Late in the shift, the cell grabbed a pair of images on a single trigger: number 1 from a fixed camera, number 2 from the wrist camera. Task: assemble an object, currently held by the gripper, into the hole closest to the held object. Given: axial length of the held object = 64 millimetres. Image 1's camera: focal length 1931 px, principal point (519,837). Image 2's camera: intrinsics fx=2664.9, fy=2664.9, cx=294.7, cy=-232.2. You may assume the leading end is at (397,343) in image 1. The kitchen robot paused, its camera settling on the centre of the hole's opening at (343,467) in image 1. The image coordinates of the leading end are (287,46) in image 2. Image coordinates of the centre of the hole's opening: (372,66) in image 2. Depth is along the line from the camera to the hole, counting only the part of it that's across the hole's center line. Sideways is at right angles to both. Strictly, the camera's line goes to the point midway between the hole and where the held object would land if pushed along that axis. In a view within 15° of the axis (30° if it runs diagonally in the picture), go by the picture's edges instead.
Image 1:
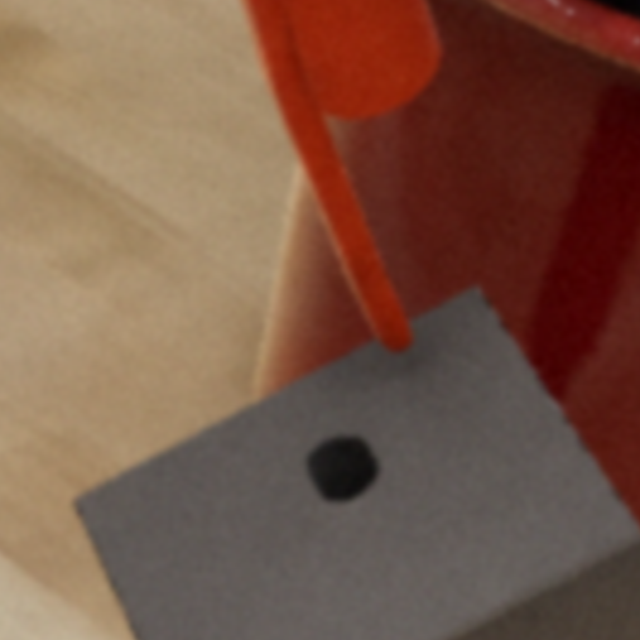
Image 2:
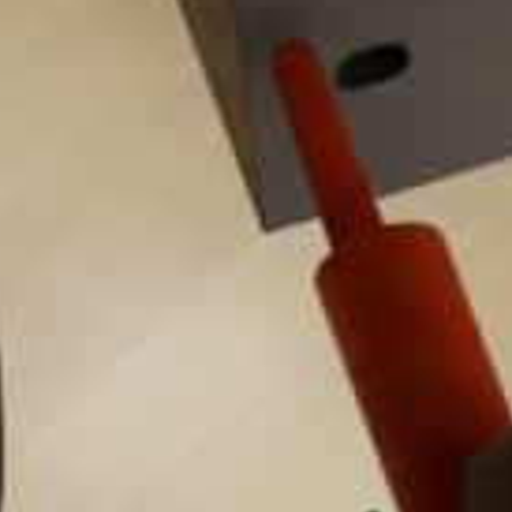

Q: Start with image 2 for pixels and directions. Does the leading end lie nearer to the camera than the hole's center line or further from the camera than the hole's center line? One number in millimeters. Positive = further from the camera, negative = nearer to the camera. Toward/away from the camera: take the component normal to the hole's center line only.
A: -9.3

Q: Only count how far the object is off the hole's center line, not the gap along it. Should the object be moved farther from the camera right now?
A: Yes

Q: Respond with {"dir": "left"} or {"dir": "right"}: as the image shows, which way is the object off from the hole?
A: {"dir": "left"}

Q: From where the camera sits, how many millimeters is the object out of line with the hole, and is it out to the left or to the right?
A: 5.4 mm, to the left

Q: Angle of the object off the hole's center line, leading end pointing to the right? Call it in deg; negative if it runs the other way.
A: +1
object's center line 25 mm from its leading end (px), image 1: (290,79)
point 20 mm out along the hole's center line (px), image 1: (253,279)
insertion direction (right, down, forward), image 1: [0.22, 0.45, 0.86]
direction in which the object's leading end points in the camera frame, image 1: [0.22, 0.47, 0.86]
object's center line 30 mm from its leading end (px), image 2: (415,389)
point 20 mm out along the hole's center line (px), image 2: (461,277)
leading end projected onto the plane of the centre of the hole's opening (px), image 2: (281,29)
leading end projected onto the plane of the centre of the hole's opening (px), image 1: (403,357)
